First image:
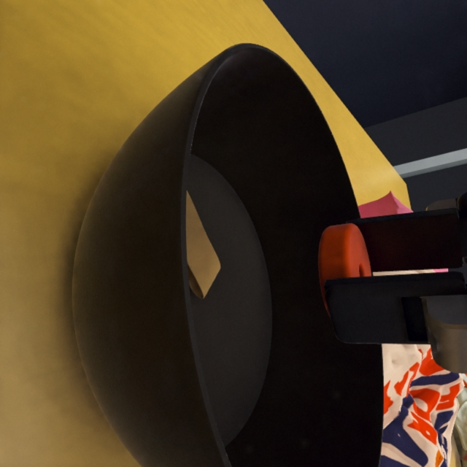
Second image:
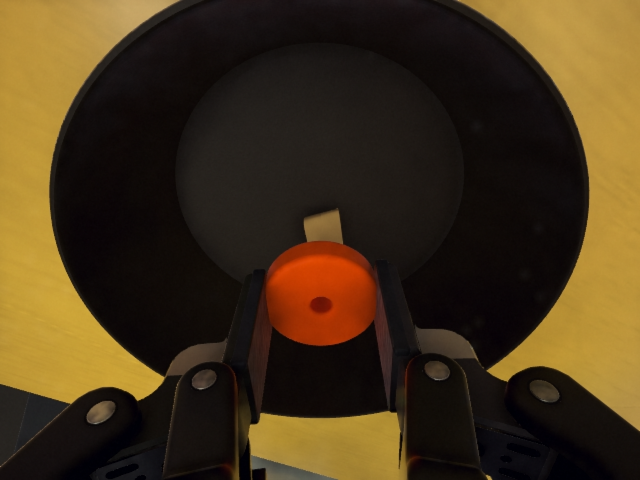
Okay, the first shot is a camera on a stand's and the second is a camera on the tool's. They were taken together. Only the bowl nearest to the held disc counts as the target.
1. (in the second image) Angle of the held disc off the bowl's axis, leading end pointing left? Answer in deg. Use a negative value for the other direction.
1

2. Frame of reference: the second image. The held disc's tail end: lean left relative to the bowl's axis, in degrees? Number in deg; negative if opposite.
-1

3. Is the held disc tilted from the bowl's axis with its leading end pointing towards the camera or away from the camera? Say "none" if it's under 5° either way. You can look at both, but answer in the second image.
none
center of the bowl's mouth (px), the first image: (326, 277)
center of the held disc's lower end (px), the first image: (333, 276)
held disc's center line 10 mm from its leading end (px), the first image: (361, 273)
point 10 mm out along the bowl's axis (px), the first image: (353, 273)
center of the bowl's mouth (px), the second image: (319, 278)
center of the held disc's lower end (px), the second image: (320, 285)
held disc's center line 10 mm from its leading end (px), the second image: (321, 305)
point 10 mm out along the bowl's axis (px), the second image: (319, 299)
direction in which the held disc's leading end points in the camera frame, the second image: [-0.01, -0.52, 0.85]
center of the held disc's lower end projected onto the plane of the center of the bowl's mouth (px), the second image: (320, 279)
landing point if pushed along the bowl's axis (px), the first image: (325, 277)
